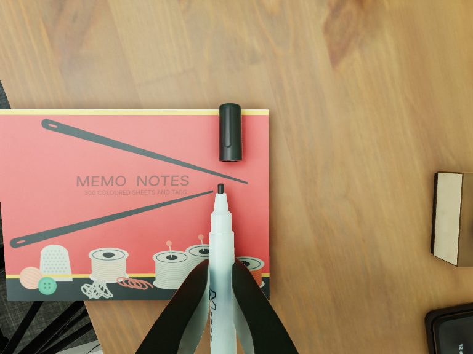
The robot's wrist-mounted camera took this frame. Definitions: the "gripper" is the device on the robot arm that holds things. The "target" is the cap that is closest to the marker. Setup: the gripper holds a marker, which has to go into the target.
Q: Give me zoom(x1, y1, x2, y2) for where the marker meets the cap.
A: zoom(180, 130, 280, 230)
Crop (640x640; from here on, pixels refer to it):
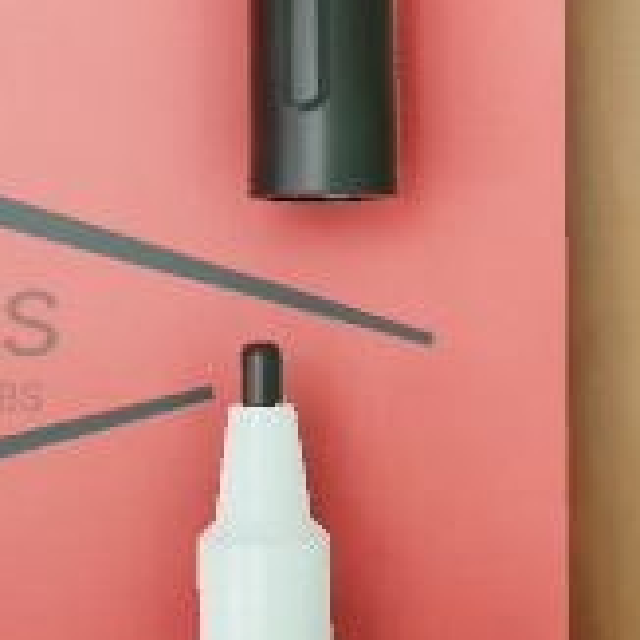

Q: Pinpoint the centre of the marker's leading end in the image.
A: (260, 341)

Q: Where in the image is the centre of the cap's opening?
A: (324, 198)

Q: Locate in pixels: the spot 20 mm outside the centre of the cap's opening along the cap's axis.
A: (326, 401)

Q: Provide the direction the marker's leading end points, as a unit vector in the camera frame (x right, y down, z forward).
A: [-0.02, -1.00, 0.03]

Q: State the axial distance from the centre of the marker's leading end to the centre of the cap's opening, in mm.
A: 13.6 mm

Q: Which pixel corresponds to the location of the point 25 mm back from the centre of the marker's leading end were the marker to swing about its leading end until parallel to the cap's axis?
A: (263, 609)

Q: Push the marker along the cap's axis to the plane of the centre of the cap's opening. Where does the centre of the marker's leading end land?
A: (259, 194)

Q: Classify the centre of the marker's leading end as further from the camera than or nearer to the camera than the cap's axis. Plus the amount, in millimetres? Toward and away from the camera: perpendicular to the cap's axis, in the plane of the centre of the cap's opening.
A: Can't tell exactly from this view: probably between 15.0 mm nearer and 12.0 mm further. I'd look again from closer, or from another side.

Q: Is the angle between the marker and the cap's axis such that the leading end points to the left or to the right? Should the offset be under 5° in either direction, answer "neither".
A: neither
